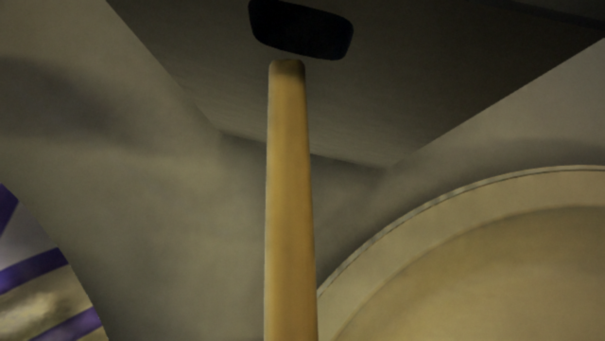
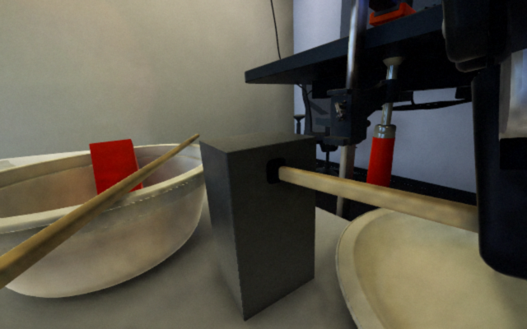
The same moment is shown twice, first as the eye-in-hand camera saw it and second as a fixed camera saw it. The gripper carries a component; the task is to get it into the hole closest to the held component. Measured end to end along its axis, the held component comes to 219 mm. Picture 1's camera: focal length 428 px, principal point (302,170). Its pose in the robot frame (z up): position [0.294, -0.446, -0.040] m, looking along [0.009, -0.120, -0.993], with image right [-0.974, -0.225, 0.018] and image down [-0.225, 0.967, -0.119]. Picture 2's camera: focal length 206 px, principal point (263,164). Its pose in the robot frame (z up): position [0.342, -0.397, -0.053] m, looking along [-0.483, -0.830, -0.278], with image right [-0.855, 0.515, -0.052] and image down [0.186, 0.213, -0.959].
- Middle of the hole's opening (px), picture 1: (299,32)
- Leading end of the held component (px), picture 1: (287,68)
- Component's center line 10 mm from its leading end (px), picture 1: (288,174)
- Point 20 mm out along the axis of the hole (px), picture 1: (249,240)
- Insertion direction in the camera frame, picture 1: [0.22, -0.97, 0.12]
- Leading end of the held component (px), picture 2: (281,172)
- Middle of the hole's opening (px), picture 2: (276,170)
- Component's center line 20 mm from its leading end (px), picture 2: (328,184)
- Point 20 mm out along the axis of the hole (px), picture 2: (311,185)
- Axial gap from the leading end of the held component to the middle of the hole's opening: 3.7 mm
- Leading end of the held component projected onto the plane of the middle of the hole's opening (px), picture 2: (275,170)
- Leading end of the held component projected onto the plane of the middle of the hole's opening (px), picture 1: (296,31)
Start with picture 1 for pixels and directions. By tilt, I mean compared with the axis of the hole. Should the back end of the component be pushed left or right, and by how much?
Left, 14°
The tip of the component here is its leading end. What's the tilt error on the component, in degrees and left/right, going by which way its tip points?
14° left
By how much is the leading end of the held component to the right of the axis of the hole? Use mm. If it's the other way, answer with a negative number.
-0.4
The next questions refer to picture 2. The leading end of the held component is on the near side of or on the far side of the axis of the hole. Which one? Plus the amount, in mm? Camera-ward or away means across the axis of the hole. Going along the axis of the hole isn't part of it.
Near side, 0.4 mm
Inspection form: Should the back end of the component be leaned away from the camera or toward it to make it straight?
The back end should be leaned 12° toward the camera.
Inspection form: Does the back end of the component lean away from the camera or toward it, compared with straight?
The back end leans 12° away from the camera.
